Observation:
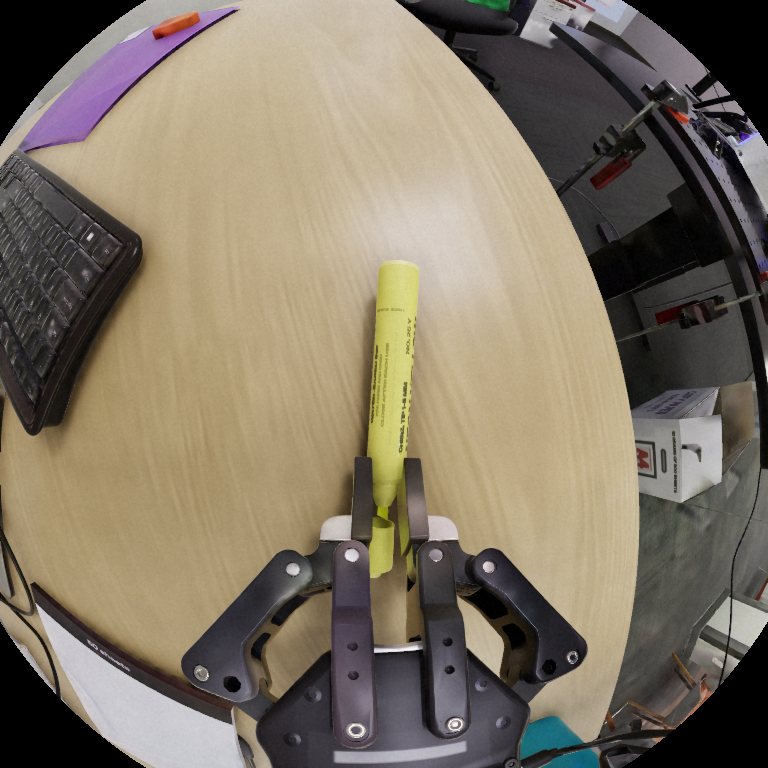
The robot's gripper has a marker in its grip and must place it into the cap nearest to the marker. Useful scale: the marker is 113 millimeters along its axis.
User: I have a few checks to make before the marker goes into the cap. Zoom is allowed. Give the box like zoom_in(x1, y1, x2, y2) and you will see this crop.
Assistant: zoom_in(330, 460, 430, 560)
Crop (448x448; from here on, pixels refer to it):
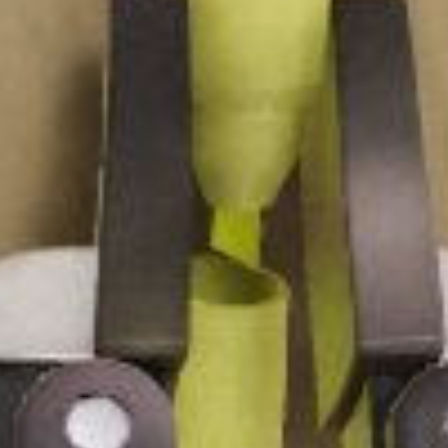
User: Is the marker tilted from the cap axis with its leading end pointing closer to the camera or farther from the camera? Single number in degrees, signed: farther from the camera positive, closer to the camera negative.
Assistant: 6
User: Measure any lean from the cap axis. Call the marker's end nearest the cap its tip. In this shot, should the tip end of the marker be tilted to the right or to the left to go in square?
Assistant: It should be tilted to the left.
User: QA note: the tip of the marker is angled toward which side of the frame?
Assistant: Right
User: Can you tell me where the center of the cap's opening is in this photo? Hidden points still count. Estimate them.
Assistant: (217, 281)
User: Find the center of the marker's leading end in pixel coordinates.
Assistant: (243, 265)
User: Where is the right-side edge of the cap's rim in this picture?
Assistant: (281, 289)
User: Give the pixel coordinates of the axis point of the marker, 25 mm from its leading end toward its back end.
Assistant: (260, 34)
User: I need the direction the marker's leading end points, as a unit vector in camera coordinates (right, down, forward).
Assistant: [-0.07, 1.00, 0.02]
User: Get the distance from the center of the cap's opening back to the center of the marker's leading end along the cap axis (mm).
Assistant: 2.2 mm
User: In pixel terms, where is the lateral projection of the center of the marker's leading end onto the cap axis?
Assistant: (219, 261)
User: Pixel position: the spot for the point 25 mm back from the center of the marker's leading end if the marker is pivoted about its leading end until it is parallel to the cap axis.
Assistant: (275, 30)
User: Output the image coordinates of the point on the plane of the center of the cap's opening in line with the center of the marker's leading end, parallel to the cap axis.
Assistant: (240, 285)
